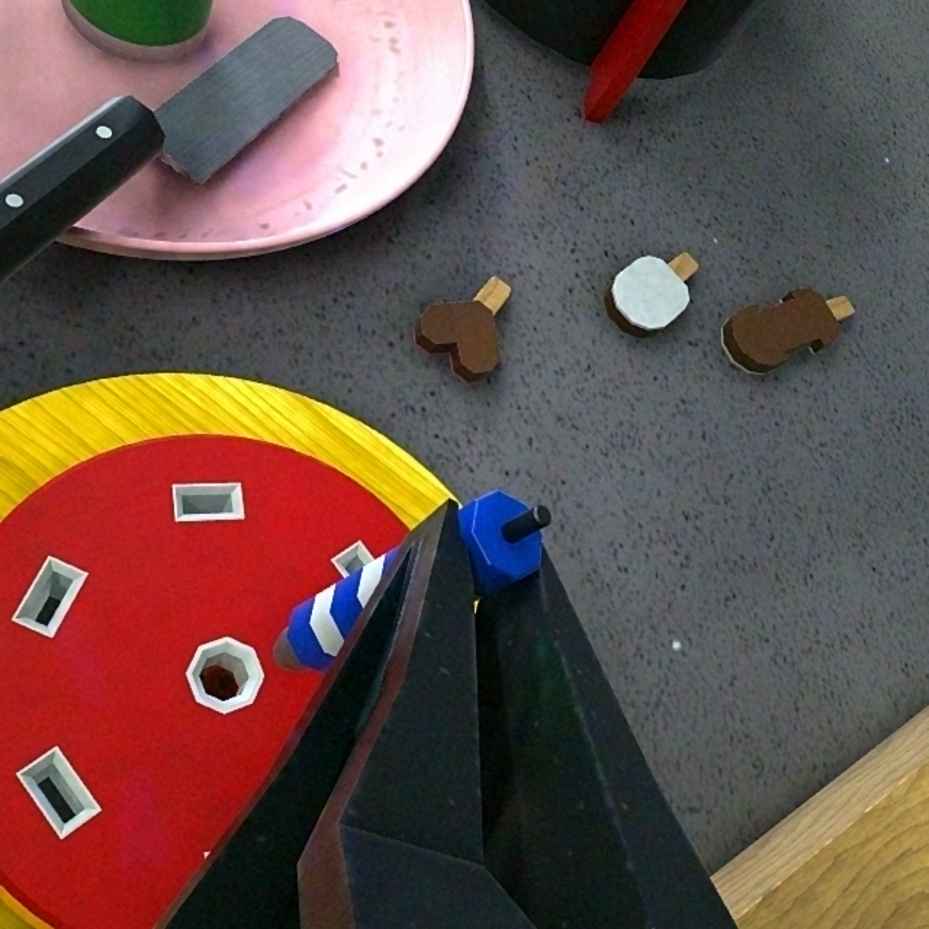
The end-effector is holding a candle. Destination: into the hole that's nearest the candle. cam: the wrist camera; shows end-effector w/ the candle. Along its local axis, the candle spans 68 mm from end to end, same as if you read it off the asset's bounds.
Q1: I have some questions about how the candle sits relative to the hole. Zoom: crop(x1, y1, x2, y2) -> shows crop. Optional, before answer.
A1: crop(130, 510, 380, 760)
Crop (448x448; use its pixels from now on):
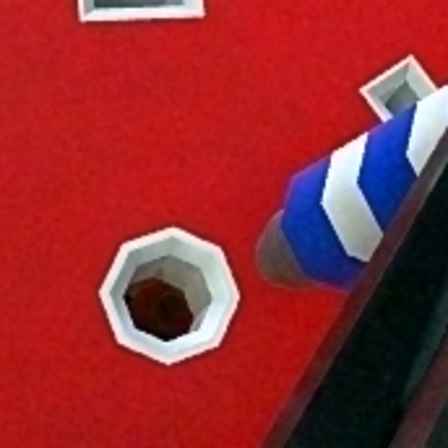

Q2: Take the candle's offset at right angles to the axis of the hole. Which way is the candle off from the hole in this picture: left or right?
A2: right

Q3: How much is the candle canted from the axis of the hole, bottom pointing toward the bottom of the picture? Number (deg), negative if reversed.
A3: 3

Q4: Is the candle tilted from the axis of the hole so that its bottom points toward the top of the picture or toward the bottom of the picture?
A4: down

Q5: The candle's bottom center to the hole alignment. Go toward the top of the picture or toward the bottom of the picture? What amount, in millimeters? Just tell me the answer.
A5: 2.8 mm up

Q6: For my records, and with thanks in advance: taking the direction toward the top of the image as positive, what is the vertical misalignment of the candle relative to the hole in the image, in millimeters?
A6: -2.8 mm

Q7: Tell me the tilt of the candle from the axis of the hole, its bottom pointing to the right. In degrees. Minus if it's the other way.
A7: -16

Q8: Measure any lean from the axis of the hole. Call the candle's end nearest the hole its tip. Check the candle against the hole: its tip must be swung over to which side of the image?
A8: Right
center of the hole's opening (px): (170, 294)
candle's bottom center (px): (280, 258)
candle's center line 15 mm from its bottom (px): (361, 215)
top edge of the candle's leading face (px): (281, 226)
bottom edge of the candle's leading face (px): (279, 291)
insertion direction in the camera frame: [-0.36, 0.39, 0.85]
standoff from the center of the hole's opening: 29.5 mm
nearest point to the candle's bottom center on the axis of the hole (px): (226, 224)
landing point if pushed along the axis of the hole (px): (218, 324)
